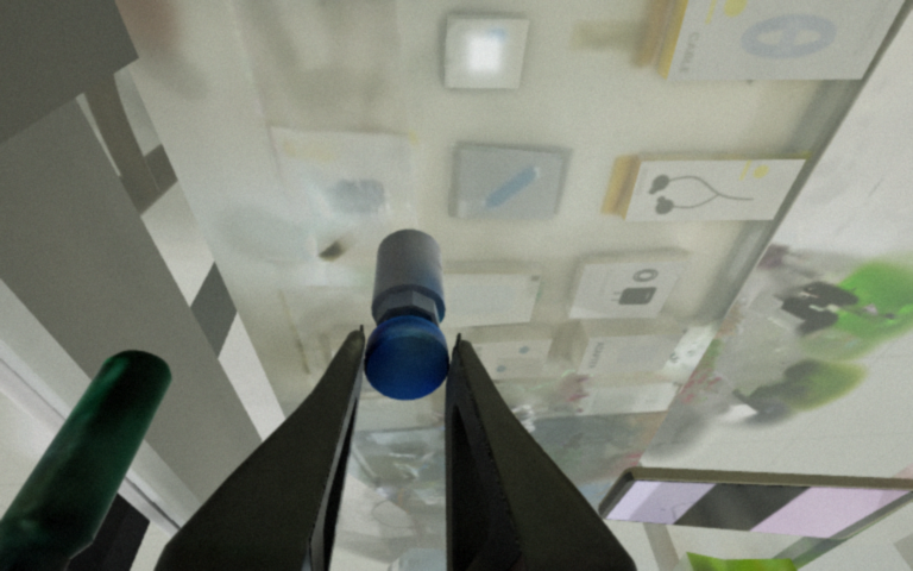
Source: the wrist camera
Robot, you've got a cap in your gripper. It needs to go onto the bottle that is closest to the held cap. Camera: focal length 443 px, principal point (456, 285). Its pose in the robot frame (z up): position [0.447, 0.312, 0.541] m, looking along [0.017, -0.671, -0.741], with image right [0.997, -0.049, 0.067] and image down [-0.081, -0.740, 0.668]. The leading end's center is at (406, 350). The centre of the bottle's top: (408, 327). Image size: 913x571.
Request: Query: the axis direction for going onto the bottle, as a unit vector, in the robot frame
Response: [0.00, 0.00, -1.00]

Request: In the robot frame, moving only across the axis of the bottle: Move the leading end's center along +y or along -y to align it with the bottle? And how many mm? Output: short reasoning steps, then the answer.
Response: Move right ≈ 0.3 mm, along [0.99, -0.13, 0.00]
Move farther from the camera ≈ -3.2 mm, along [-0.13, -0.99, 0.00]
y: 0.3 × -0.13 + -3.2 × -0.99 = 3.1 mm
So: 3.1 mm +y

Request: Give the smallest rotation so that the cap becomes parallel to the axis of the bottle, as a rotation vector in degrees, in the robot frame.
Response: [15, -3, 0]

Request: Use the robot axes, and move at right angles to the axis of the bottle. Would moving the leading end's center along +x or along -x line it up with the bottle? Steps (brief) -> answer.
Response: Move right ≈ 0.3 mm, along [0.99, -0.13, 0.00]
Move farther from the camera ≈ -3.2 mm, along [-0.13, -0.99, 0.00]
x: 0.3 × 0.99 + -3.2 × -0.13 = 0.7 mm
So: +x

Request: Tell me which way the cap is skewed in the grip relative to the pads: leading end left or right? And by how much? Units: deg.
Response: 0°

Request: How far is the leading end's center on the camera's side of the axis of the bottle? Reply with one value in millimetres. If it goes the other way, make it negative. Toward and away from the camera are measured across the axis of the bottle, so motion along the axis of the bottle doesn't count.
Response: -3.2

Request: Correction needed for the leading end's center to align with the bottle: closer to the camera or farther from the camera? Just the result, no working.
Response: Closer

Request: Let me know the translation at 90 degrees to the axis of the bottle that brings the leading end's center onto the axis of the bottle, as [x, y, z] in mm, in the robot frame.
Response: [0.8, 3.1, 0.0]

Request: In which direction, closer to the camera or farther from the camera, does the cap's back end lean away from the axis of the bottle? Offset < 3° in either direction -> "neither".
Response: Closer

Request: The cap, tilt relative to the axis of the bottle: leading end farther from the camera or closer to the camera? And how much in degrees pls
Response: 15° farther
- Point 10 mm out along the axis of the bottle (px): (407, 351)
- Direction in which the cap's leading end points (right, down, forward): [-0.11, -0.45, 0.88]
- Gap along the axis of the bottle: 7.0 mm
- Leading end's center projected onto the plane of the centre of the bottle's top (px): (407, 334)
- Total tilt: 15°
